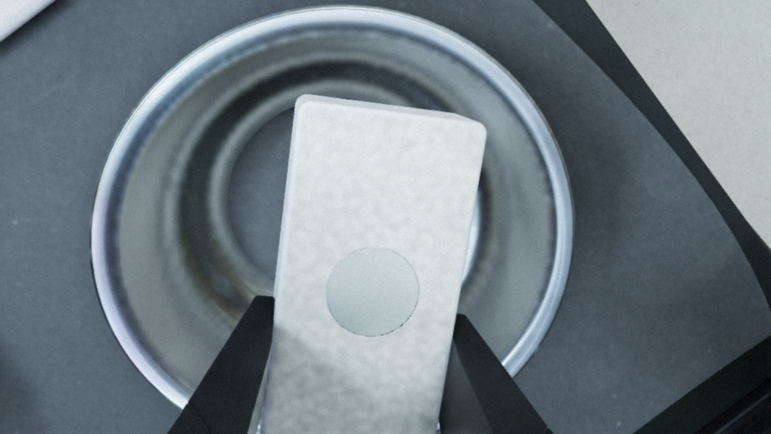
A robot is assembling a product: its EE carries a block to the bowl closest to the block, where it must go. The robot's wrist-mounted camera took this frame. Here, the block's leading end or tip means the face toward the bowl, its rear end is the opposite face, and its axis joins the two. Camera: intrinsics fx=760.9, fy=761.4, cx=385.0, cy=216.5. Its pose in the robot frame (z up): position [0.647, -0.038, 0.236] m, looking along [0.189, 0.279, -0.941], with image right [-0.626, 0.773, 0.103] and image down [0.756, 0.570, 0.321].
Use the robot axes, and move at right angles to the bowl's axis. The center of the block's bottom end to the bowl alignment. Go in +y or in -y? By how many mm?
+y, 5.8 mm
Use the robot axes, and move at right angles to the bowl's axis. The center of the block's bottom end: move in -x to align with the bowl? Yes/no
no
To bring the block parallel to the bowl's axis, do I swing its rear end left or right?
left
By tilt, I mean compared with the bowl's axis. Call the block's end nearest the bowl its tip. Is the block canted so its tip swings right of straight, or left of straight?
Left
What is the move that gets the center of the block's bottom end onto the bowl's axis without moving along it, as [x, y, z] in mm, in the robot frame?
[10.8, 5.8, 0.0]
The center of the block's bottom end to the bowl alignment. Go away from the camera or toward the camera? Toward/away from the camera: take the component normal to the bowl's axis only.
away
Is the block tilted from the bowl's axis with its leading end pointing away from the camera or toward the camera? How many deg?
away, 5°
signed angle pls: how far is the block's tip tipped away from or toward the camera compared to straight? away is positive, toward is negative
+5°
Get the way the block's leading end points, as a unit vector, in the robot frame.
[0.10, 0.04, -0.99]
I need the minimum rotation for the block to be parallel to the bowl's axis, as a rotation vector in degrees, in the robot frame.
[-2, 6, 0]
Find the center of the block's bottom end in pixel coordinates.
[359, 262]
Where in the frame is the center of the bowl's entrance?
[342, 256]
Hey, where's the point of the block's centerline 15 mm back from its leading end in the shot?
[367, 283]
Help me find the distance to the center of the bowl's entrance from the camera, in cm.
20.5 cm
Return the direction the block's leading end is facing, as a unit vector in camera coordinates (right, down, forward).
[-0.14, -0.22, 0.97]
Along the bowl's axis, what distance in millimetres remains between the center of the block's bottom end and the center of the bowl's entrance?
34.0 mm
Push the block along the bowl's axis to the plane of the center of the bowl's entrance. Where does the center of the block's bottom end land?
[350, 213]
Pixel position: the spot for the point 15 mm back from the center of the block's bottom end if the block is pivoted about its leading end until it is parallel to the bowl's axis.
[364, 290]
